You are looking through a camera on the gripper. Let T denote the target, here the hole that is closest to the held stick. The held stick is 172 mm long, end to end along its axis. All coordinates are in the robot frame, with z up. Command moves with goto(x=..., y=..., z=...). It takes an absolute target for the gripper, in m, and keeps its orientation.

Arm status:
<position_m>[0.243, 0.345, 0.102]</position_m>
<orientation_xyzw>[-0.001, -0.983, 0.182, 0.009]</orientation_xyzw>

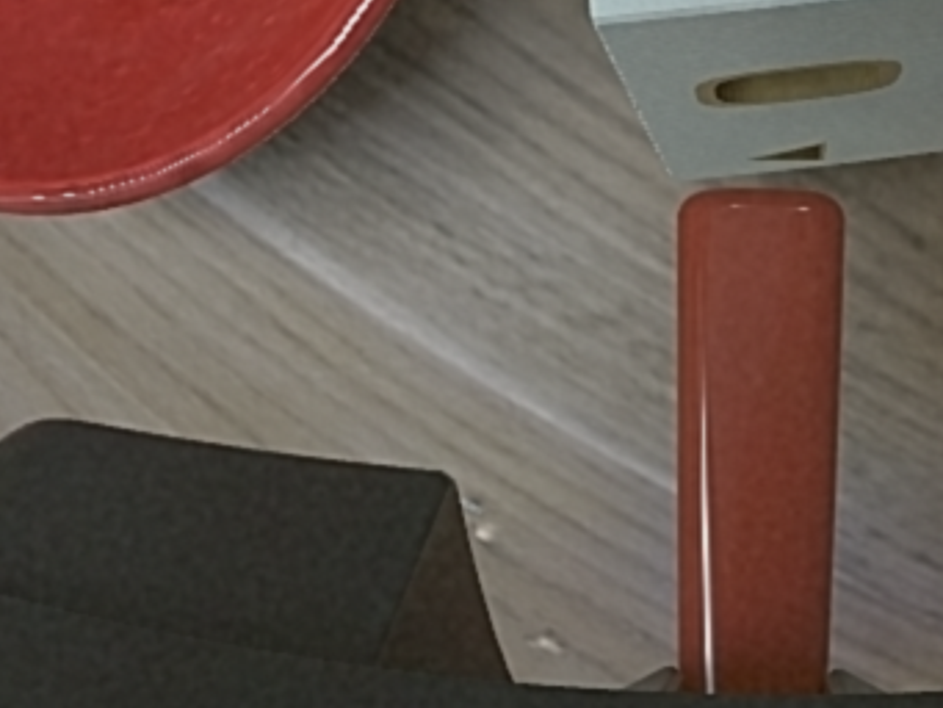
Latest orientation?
[-0.001, -0.983, 0.182, 0.009]
